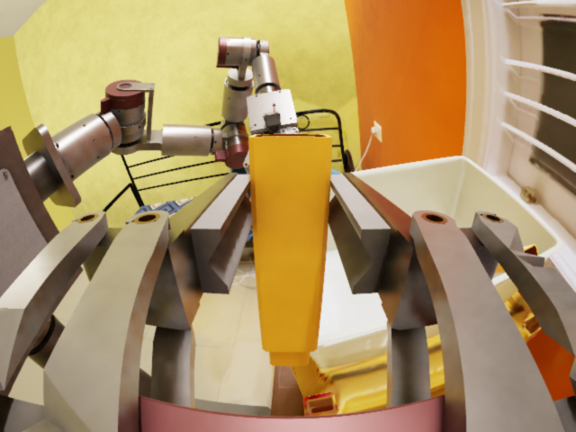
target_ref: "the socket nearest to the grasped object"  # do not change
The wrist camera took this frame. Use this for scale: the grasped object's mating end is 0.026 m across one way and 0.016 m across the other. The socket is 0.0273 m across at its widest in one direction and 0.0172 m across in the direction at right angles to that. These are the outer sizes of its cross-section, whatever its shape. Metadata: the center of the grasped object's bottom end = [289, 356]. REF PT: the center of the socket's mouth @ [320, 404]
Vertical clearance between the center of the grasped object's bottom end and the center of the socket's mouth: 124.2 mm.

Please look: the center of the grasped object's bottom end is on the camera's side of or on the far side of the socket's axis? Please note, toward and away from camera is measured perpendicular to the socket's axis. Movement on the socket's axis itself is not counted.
far side

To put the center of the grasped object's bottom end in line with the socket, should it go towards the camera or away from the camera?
towards

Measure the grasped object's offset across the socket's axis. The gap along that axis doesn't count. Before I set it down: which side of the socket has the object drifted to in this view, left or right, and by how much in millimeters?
Left, 12 millimeters

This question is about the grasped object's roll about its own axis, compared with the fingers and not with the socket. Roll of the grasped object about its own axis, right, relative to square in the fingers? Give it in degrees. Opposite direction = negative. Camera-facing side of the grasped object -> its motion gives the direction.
0

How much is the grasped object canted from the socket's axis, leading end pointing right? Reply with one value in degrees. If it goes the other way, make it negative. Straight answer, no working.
-12

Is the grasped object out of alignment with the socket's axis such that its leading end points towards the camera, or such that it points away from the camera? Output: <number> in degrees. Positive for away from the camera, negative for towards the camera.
-10

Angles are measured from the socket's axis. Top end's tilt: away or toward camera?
away
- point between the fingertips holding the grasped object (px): [290, 193]
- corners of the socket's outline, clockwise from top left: [306, 399], [331, 395], [334, 409], [308, 414]
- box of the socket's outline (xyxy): [306, 395, 334, 414]
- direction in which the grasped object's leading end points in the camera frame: [0.00, 0.93, 0.36]
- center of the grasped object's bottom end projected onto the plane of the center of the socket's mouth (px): [307, 401]
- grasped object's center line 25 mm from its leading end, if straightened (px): [283, 340]
